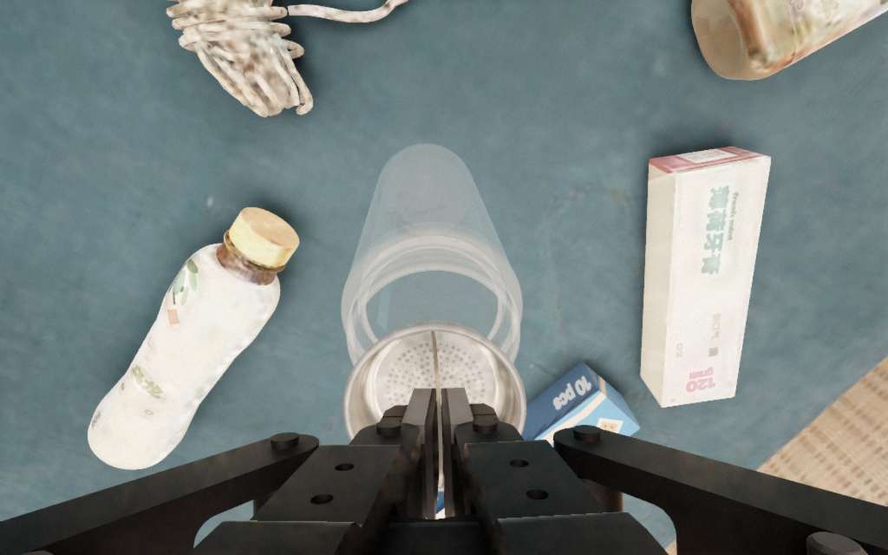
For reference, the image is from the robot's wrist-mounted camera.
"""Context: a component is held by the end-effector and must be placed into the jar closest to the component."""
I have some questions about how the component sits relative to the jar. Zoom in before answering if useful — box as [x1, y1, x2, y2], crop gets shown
[320, 235, 640, 555]
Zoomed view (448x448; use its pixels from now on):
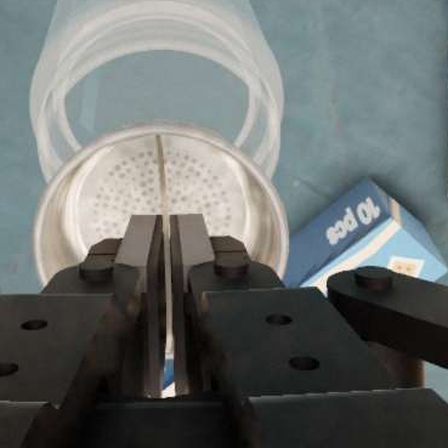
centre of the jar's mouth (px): (160, 152)
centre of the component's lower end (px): (161, 214)
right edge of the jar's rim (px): (271, 145)
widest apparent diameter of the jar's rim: 222 px
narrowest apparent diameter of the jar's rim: 187 px
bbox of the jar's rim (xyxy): [48, 51, 270, 238]
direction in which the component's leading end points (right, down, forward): [0.00, -0.22, 0.98]
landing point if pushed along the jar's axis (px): (159, 174)
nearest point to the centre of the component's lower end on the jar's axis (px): (162, 190)
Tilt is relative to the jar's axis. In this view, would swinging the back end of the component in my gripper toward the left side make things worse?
Yes
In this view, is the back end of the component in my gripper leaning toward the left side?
Yes
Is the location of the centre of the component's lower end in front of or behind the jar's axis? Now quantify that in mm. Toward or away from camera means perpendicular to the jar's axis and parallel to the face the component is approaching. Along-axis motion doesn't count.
behind, 6.4 mm
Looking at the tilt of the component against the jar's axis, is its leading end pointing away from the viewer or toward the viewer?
away
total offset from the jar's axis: 6.4 mm
